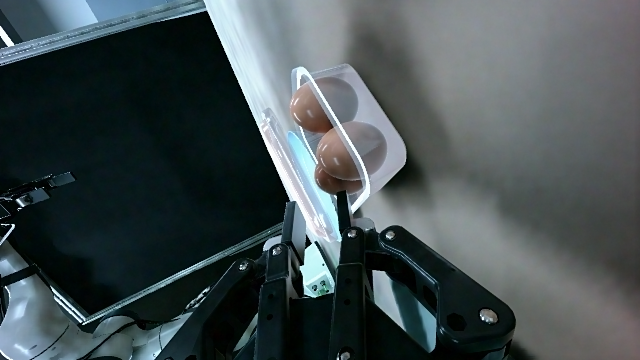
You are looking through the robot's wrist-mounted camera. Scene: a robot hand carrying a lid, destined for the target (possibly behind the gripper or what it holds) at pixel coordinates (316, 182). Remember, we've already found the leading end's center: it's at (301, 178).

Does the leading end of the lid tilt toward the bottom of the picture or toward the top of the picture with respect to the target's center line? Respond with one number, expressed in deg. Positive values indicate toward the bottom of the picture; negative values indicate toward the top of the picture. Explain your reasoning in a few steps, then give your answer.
Leading end at (301, 178)
10 mm back along its center line: (290, 184)
If it were straight, that would be at (290, 183)
The difference has a component of 0.5 px toward the bottom of the picture
At about 1.24 px/mm, that's 0.5 / 1.24 = 0.4 mm
Its tail end leans asin(0.4 / 10) = 2° that way, so its leading end points toward the top of the picture
Answer: -2
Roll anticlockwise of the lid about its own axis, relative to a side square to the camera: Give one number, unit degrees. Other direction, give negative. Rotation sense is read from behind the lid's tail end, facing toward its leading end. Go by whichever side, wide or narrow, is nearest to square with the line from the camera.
6
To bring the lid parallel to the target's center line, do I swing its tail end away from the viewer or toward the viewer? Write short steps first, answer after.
If it were straight, the lid would be seen about 82° from end-on
It's seen about 85° from end-on
Its tail end leans 85 - 82 = 3° away from the viewer, so its leading end points toward the viewer
Answer: toward
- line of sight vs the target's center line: 79 degrees
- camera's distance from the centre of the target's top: 20.4 cm
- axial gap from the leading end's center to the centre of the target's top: 9.9 mm
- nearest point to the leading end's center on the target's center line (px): (305, 187)
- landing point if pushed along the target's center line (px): (312, 173)
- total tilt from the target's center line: 4 degrees
